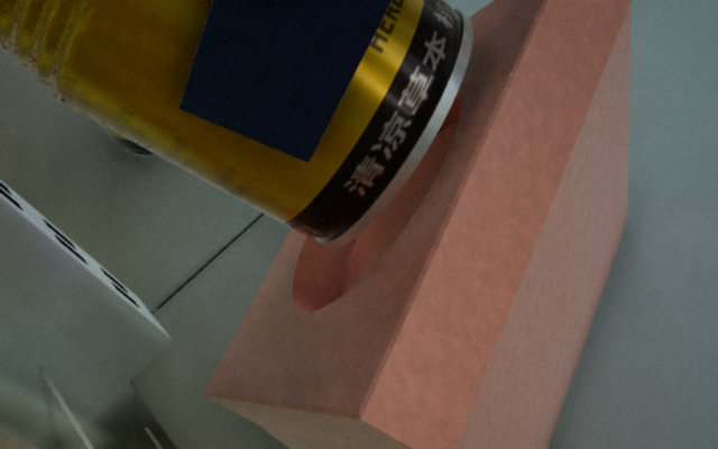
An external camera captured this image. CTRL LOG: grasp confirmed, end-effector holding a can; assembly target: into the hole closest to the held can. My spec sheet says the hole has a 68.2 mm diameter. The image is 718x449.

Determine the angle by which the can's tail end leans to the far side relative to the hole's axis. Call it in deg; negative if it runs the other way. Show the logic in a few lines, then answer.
If it were straight, the can would be seen about 74° from end-on
It's seen about 75° from end-on
Its tail end leans 75 - 74 = 1° to the far side, so its leading end points to the near side
Answer: 1

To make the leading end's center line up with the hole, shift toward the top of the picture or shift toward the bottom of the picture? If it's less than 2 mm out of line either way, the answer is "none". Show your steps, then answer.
Leading end at [391, 131], hole at [370, 192]
Gap along the axis ≈ 5.0 mm
Pushed straight in, it lands at [407, 142]
Its miss has a component of 61.7 px toward the top of the picture
Scale that way ≈ 4.0 px/mm
Offset = 61.7 / 4.0 = 15.4 mm
Answer: down

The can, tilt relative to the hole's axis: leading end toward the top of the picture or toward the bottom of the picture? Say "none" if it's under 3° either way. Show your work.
Leading end at [391, 131]
50 mm back along its center line: [211, 21]
If it were straight, that would be at [219, 7]
The difference has a component of 15.8 px toward the bottom of the picture
At about 4.42 px/mm, that's 15.8 / 4.42 = 3.6 mm
Its tail end leans asin(3.6 / 50) = 4° that way, so its leading end points toward the top of the picture
Answer: up

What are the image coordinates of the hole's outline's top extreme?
[449, 79]

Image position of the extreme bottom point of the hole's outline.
[294, 301]

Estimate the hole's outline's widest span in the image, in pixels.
275 px

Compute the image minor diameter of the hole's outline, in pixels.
82 px

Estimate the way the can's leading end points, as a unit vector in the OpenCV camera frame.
[0.84, 0.47, 0.28]

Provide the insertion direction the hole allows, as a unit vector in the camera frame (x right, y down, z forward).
[0.79, 0.53, 0.31]
